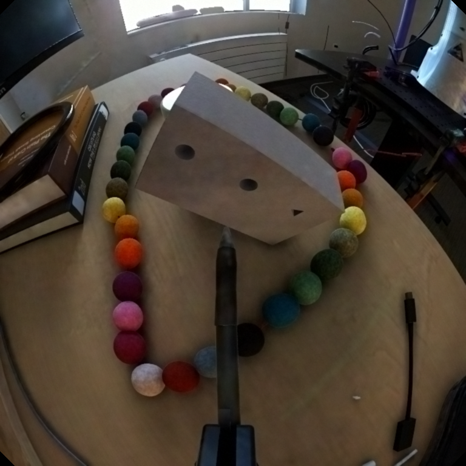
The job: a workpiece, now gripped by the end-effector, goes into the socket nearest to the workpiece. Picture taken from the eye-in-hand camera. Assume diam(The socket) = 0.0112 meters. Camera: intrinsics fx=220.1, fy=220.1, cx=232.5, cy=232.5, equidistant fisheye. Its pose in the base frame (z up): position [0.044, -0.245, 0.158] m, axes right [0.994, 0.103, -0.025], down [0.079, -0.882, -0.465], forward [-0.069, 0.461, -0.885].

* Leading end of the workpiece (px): (226, 227)
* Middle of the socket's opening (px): (248, 185)
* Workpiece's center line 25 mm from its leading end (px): (226, 273)
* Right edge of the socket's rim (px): (257, 186)
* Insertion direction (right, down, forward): [0.10, -0.88, 0.46]
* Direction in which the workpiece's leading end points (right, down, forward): [-0.02, -0.88, 0.47]
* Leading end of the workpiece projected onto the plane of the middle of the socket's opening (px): (232, 183)
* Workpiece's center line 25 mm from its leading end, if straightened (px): (220, 273)

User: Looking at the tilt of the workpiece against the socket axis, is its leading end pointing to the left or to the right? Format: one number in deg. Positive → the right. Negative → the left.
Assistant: -7

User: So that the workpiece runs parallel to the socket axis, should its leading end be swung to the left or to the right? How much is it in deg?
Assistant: 7° right

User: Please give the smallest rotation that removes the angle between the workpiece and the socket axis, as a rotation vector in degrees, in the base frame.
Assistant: [1, 0, -7]

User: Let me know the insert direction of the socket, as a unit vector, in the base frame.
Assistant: [0.00, 1.00, 0.00]

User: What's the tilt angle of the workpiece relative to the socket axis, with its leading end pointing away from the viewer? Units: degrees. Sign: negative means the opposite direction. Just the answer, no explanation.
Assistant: 1

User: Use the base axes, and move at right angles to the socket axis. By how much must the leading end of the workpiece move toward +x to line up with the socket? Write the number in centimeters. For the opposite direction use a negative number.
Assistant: 0.96
